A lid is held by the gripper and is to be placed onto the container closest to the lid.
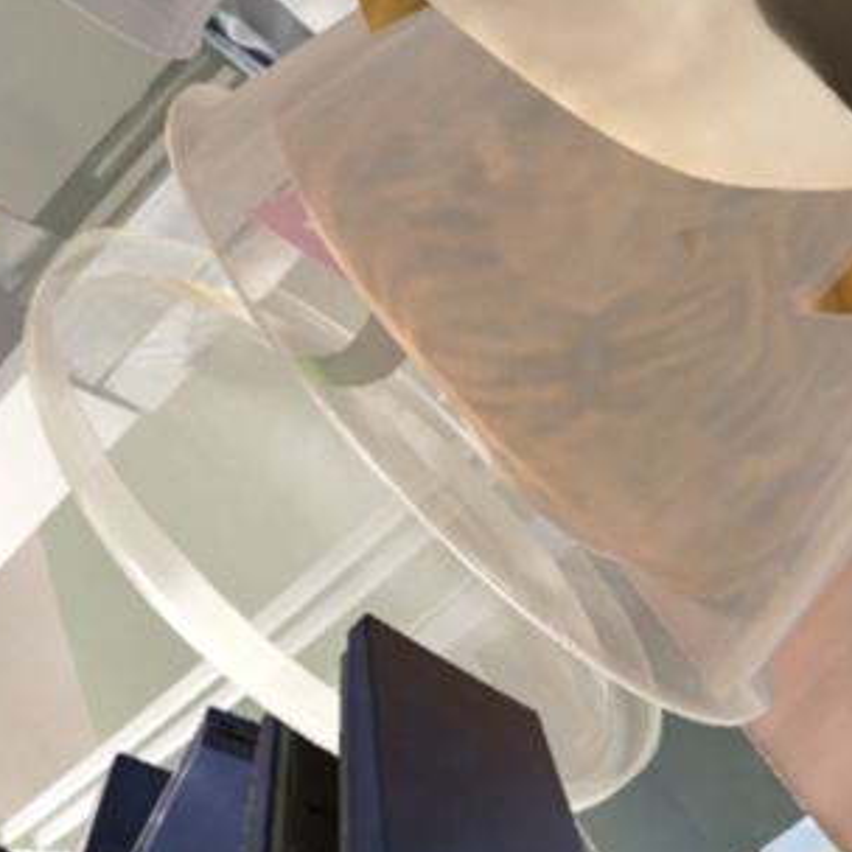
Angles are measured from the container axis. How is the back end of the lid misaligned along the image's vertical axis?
Tilted down
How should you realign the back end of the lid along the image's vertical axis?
Tilt it up
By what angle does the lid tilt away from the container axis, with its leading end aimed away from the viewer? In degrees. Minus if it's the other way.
0
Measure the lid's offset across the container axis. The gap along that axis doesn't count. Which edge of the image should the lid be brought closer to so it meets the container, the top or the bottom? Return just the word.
bottom
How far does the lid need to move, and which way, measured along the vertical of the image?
1.2 mm toward the bottom
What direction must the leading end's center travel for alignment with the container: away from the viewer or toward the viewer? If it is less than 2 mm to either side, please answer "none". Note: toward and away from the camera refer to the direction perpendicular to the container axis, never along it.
Toward
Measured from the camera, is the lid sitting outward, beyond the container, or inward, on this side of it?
Outward
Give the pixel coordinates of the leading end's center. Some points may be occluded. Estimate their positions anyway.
[382, 476]
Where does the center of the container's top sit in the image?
[486, 390]
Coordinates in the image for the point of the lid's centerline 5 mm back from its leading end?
[364, 496]
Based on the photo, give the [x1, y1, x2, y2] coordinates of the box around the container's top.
[161, 98, 760, 730]
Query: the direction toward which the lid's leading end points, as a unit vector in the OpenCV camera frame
[0.65, -0.76, -0.09]
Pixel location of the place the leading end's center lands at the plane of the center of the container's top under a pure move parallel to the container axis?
[490, 375]
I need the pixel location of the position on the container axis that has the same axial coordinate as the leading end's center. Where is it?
[370, 496]
